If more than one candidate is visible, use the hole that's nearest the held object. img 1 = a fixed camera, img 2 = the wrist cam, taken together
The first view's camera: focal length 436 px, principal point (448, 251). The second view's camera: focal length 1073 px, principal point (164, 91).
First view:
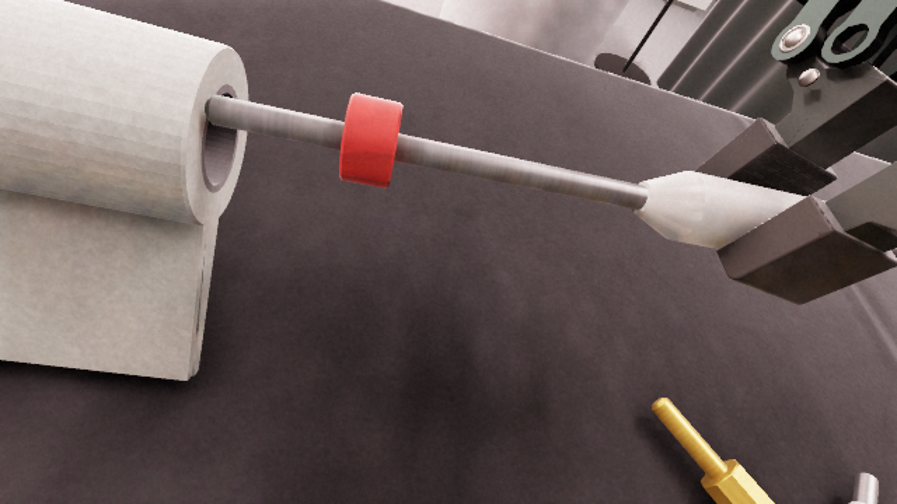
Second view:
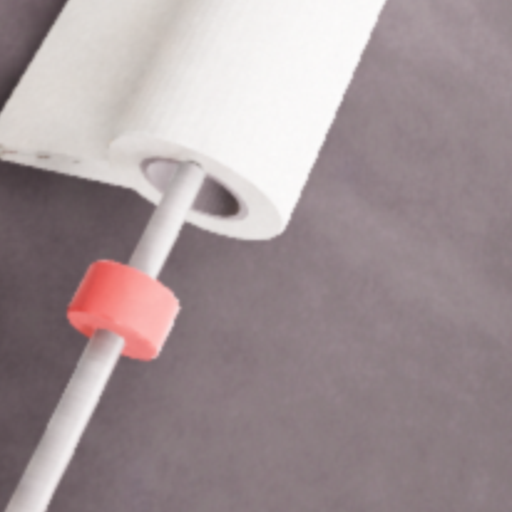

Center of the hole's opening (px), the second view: (193, 189)
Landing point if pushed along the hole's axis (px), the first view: (206, 108)

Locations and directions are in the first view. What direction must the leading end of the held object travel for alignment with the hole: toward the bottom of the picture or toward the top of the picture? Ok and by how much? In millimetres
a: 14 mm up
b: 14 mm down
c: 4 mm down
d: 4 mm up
c

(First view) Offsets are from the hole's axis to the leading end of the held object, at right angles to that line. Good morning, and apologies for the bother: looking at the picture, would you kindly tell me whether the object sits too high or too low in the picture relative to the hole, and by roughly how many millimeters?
Too high, by 4 mm

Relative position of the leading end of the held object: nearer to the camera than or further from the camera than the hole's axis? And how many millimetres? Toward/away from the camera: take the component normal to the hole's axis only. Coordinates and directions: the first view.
10 mm nearer

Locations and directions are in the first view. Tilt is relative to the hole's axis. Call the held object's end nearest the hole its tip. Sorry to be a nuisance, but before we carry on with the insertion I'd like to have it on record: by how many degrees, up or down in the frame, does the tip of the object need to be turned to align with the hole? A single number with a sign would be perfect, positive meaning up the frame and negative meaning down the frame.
+2°

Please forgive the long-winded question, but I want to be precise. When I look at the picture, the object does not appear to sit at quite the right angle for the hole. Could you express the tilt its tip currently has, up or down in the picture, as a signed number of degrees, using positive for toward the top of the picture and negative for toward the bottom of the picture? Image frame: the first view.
-2°
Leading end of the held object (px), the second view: (194, 164)
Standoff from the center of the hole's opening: 0 mm

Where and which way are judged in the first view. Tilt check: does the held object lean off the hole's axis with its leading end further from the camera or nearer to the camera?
Further

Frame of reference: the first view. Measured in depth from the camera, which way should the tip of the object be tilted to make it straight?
Toward the camera
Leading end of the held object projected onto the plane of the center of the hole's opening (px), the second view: (195, 163)
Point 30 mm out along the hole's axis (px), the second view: (110, 360)
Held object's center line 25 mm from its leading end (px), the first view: (371, 142)
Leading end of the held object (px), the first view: (208, 108)
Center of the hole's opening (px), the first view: (222, 140)

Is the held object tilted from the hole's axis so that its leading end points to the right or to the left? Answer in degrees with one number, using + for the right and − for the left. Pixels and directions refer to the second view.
0

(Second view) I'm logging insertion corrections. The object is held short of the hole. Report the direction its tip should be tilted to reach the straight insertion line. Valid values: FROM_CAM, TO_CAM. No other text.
TO_CAM

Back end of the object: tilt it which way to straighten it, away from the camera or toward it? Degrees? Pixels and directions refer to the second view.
Away from the camera, 3°
